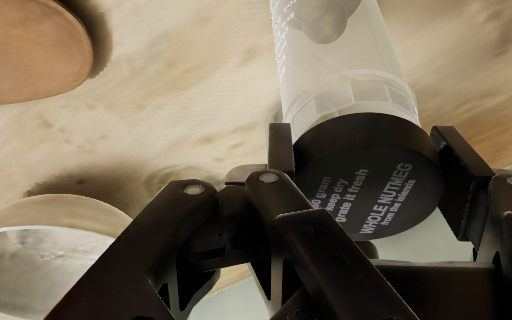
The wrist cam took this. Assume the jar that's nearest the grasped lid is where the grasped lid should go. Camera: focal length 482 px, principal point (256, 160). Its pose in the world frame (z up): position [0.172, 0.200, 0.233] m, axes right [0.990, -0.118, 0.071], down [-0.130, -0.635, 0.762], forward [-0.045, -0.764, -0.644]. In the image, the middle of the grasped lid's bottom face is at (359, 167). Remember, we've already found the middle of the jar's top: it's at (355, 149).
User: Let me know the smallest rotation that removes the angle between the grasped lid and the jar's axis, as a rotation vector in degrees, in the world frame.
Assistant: [3, 6, 0]
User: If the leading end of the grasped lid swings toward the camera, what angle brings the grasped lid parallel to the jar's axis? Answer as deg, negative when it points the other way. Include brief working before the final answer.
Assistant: If it were straight, the grasped lid would be seen about 53° from end-on
It's seen about 49° from end-on
Its tail end leans 53 - 49 = 4° toward the camera, so its leading end points away from the camera
Final answer: 4
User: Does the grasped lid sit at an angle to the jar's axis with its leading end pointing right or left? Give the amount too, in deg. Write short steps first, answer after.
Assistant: Leading end at (359, 167)
10 mm back along its center line: (362, 190)
If it were straight, that would be at (365, 191)
The difference has a component of 3.1 px left
At about 3.15 px/mm, that's 3.1 / 3.15 = 1.0 mm
Its tail end leans asin(1.0 / 10) = 6° that way, so its leading end points right
Final answer: right, 6 degrees
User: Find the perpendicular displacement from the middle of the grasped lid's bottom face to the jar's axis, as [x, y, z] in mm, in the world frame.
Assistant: [-0.9, 6.1, 0.0]
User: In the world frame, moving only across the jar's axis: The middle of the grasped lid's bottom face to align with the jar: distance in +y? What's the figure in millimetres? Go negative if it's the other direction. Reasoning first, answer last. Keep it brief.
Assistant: Move right ≈ 0.4 mm, along [0.98, 0.20, 0.00]
Move away from the camera ≈ -6.2 mm, along [0.20, -0.98, 0.00]
y: 0.4 × 0.2 + -6.2 × -0.98 = 6.2 mm
Final answer: 6.2
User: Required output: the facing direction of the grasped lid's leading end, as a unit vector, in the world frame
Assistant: [0.11, -0.05, -0.99]
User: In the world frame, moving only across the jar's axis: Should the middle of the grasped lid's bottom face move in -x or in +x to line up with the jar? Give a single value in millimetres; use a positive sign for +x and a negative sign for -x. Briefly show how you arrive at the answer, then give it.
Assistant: Move right ≈ 0.4 mm, along [0.98, 0.20, 0.00]
Move away from the camera ≈ -6.2 mm, along [0.20, -0.98, 0.00]
x: 0.4 × 0.98 + -6.2 × 0.2 = -0.8 mm
Final answer: -0.8
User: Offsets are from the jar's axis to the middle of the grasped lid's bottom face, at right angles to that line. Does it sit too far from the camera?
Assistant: Yes.
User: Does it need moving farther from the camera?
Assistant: No.
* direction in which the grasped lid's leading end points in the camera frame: [0.04, -0.74, 0.67]
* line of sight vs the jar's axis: 51 degrees
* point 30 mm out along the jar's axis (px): (376, 226)
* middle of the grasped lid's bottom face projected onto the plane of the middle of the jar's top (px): (357, 160)
